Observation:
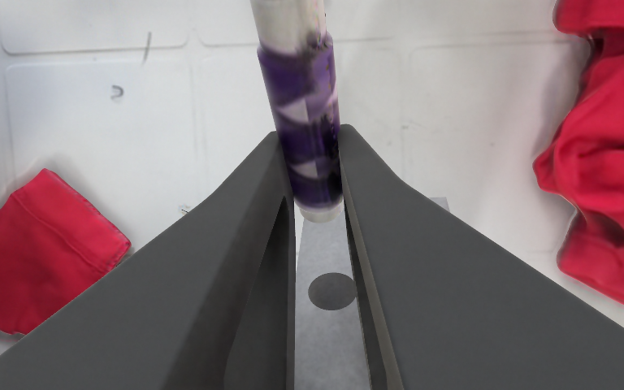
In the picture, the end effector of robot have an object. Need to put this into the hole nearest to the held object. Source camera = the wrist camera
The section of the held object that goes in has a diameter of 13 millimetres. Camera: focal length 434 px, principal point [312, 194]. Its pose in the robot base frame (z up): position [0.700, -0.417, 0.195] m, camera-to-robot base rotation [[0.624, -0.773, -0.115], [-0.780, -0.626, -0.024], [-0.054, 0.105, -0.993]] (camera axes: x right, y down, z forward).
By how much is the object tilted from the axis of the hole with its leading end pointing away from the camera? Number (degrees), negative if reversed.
+16
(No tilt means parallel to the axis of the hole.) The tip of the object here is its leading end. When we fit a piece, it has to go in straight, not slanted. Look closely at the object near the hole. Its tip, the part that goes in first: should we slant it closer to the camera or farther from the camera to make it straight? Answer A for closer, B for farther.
A
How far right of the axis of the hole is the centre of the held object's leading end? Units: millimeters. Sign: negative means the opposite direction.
-0.4
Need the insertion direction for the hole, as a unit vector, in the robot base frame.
[-0.63, -0.60, -0.50]
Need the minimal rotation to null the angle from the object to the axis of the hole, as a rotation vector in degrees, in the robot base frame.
[-10, 12, -1]
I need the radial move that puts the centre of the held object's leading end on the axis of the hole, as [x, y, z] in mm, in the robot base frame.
[-0.4, -1.1, 1.8]
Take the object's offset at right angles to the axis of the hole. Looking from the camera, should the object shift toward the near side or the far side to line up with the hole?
Near side
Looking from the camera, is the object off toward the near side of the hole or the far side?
Far side
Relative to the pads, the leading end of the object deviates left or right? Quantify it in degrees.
0°
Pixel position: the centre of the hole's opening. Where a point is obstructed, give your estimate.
[332, 290]
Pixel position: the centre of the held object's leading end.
[321, 205]
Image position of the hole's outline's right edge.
[357, 287]
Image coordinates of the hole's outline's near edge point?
[334, 310]
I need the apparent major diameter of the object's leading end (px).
45 px
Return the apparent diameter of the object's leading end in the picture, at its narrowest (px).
36 px
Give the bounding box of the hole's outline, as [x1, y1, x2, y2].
[308, 272, 357, 310]
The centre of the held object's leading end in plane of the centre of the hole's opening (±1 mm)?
No
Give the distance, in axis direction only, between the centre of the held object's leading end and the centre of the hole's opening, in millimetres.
29.3 mm
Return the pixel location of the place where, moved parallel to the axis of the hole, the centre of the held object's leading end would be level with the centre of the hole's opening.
[330, 285]
